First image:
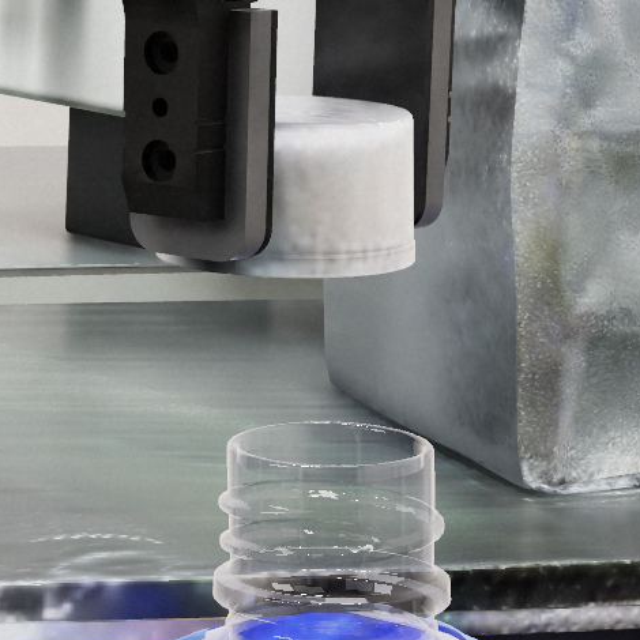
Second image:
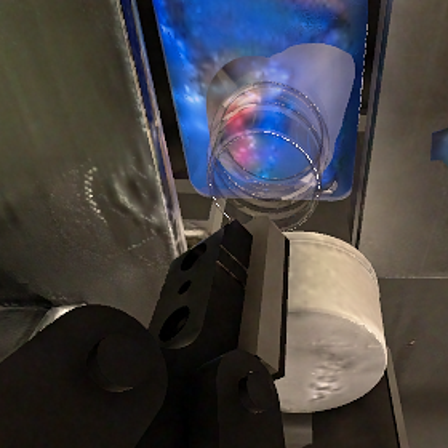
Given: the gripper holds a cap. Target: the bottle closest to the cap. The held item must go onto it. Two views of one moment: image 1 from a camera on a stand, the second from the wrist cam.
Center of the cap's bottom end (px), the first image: [285, 257]
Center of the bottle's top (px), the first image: [331, 442]
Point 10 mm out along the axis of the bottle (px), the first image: [333, 382]
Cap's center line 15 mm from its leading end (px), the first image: [287, 162]
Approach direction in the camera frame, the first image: [-0.04, 0.98, 0.18]
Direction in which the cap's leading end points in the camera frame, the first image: [-0.03, 0.98, 0.18]
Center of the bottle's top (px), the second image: [265, 188]
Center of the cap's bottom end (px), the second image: [298, 295]
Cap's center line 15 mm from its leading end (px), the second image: [299, 340]
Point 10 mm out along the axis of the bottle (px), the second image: [263, 207]
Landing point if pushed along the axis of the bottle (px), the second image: [297, 222]
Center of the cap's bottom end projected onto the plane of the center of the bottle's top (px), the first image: [278, 457]
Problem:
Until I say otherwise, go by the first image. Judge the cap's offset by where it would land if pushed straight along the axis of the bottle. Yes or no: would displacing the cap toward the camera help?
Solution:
No
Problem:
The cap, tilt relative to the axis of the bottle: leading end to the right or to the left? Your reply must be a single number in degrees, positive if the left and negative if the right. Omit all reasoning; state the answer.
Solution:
-1
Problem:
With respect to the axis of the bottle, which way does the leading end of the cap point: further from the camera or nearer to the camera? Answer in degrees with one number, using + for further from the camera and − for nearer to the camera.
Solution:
0
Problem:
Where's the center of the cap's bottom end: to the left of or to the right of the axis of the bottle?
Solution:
Left
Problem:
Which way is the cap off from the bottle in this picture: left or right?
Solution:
left
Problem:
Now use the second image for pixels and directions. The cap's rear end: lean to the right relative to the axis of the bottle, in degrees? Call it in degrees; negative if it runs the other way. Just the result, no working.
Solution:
0
